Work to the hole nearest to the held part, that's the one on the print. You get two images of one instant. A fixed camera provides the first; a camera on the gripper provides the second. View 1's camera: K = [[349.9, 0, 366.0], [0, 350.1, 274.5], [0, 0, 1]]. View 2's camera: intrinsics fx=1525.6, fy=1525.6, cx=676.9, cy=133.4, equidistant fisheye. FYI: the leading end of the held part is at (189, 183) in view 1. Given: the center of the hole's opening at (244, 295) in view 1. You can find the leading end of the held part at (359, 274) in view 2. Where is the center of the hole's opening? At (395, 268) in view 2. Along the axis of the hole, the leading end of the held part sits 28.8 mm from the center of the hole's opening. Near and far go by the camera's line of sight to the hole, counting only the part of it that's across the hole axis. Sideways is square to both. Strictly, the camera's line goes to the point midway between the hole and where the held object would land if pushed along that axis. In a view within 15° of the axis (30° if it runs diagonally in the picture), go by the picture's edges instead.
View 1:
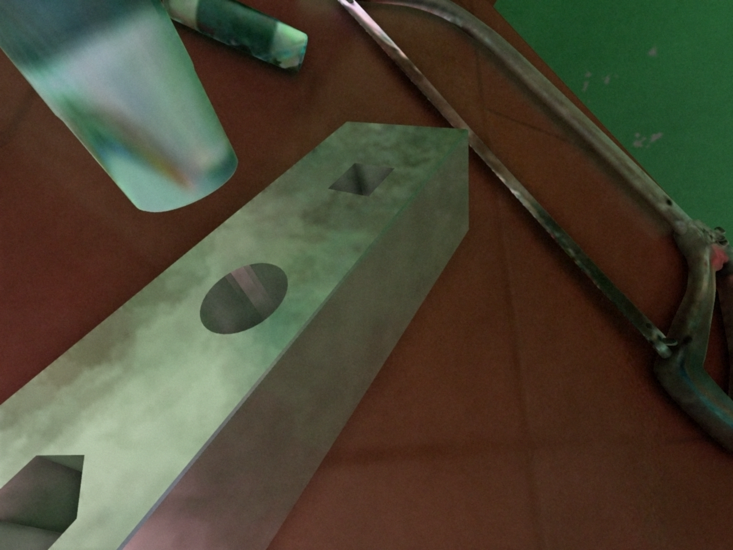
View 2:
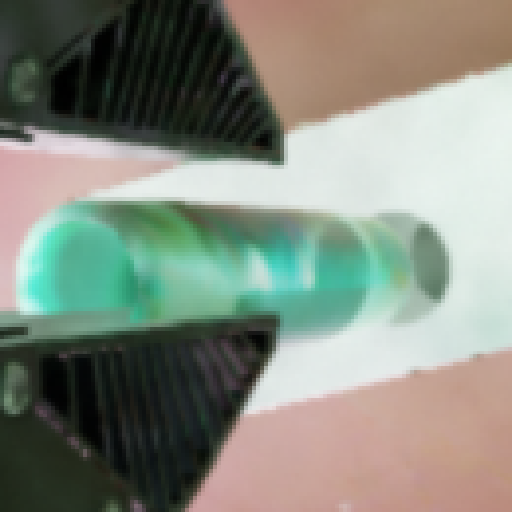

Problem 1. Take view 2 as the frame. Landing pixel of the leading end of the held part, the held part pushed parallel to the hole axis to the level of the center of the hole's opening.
(414, 264)
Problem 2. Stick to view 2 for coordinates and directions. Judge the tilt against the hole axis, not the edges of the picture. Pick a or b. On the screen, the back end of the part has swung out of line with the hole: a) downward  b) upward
b
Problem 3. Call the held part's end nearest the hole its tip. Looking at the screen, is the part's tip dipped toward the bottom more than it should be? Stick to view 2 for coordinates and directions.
Yes
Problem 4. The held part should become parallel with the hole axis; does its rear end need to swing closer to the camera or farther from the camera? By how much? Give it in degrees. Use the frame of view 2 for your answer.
farther, 1 degree
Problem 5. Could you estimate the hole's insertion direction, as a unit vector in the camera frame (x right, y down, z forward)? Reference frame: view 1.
[0.21, 0.68, 0.70]
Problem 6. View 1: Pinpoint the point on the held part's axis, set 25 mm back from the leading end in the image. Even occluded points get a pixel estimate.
(87, 24)
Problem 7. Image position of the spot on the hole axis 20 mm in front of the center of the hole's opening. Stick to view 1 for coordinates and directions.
(198, 231)
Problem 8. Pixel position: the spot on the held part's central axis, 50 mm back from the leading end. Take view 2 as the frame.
(235, 279)
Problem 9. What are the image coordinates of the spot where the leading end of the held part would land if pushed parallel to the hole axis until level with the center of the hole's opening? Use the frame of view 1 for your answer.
(255, 284)
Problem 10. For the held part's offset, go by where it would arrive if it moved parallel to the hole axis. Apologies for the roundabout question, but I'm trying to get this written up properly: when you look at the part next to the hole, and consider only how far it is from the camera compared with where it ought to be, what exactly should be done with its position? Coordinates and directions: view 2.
Move it farther from the camera
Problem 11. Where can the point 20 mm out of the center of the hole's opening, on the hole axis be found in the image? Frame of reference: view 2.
(357, 274)
